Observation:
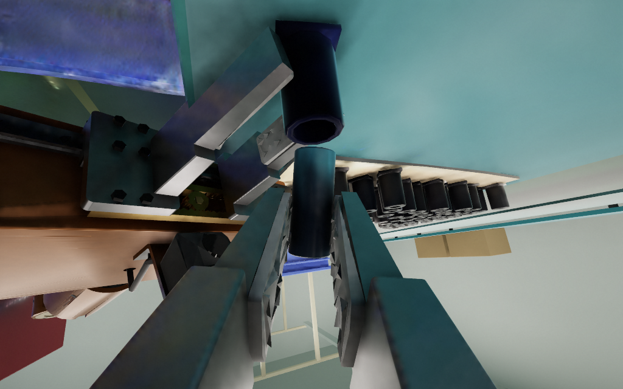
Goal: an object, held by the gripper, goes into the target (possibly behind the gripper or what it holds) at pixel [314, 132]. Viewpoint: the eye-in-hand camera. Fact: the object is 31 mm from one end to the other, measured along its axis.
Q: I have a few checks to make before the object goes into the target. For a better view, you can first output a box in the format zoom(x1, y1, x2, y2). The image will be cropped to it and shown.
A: zoom(230, 60, 450, 280)
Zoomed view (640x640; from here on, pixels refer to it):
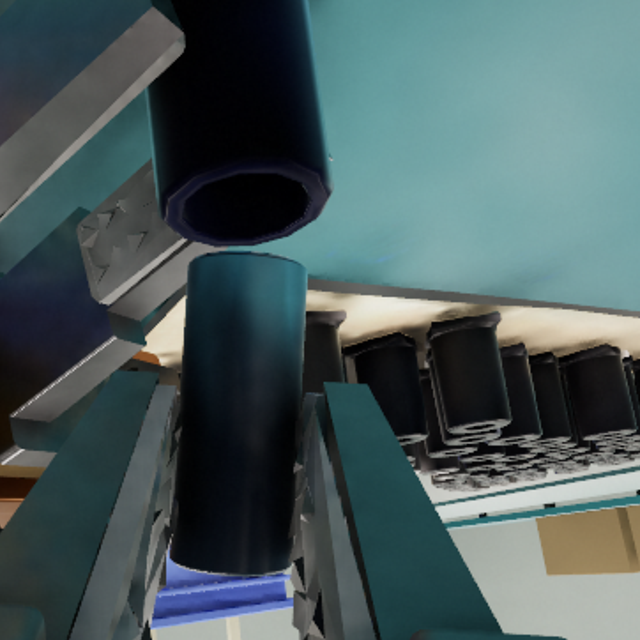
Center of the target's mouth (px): (246, 209)
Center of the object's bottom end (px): (248, 265)
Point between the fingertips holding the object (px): (237, 450)
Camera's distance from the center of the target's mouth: 7.7 cm
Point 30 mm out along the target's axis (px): (277, 485)
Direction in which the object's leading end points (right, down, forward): [0.06, -1.00, 0.06]
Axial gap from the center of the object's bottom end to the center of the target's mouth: 7.0 mm
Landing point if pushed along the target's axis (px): (241, 205)
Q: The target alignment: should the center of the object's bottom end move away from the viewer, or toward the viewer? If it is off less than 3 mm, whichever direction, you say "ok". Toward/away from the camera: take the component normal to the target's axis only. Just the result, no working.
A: ok
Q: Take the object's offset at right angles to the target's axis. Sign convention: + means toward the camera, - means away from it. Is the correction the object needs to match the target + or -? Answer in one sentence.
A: The correction is -.
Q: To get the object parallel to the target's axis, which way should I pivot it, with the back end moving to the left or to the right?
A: Right
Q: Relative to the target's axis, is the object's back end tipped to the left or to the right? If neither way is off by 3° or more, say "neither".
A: Left
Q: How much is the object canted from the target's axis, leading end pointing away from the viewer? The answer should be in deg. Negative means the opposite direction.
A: -10
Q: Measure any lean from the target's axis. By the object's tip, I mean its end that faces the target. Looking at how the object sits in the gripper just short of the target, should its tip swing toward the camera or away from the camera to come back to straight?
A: Its tip should swing 10° away from the camera.
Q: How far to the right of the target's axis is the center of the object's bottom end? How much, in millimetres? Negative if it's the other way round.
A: -0.5
